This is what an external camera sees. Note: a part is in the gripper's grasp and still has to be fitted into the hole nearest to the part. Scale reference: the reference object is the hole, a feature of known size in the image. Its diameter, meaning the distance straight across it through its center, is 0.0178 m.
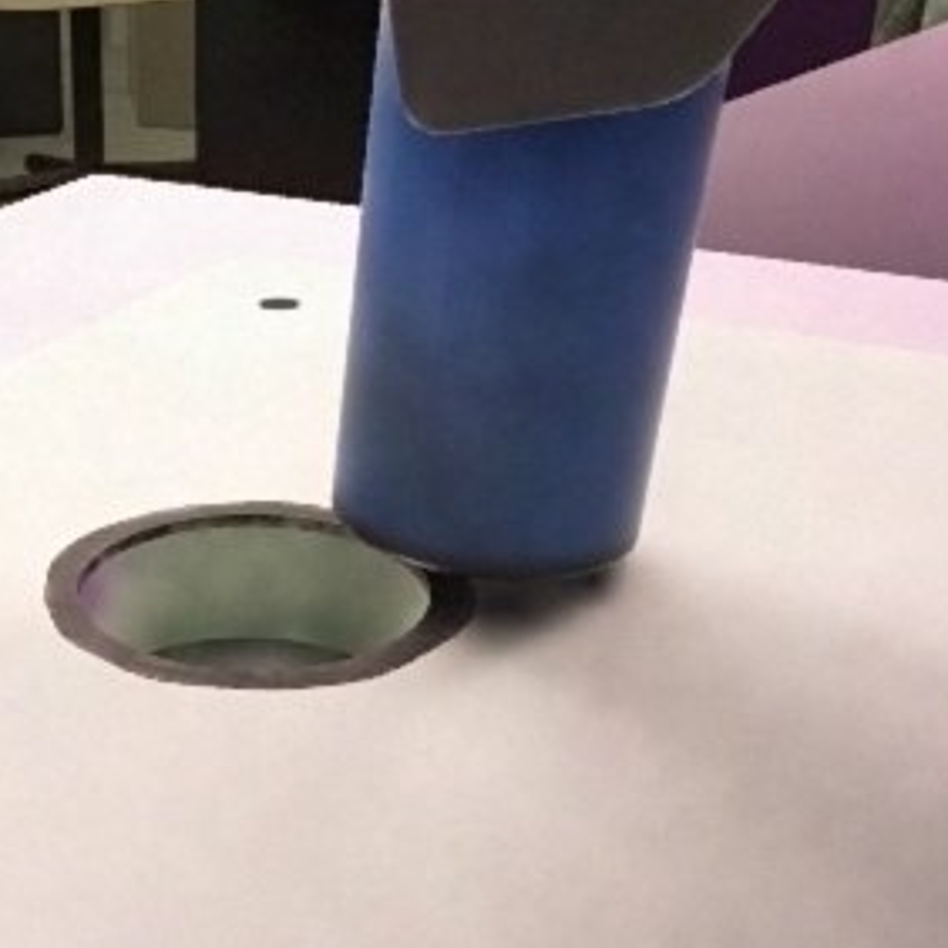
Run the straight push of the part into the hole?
Not yet. Tilt the part's back end 4° left, pivoting on its leading end. Shift the part 11.7 mm left and 5.5 mm towards the camera. Then slide it straight in.
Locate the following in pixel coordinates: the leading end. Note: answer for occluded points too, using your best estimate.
(481, 520)
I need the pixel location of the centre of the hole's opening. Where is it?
(251, 585)
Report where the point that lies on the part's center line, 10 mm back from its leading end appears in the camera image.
(508, 338)
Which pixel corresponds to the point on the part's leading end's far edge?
(476, 465)
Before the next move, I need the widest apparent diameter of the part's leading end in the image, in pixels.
309
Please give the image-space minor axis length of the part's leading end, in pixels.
117
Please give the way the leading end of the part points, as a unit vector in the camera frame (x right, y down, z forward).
[-0.03, 0.89, 0.45]
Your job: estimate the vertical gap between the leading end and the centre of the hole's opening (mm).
1.7
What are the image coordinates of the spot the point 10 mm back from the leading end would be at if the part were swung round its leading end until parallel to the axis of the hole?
(495, 338)
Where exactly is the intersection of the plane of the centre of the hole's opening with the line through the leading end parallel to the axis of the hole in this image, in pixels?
(479, 549)
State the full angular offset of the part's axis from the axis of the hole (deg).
4
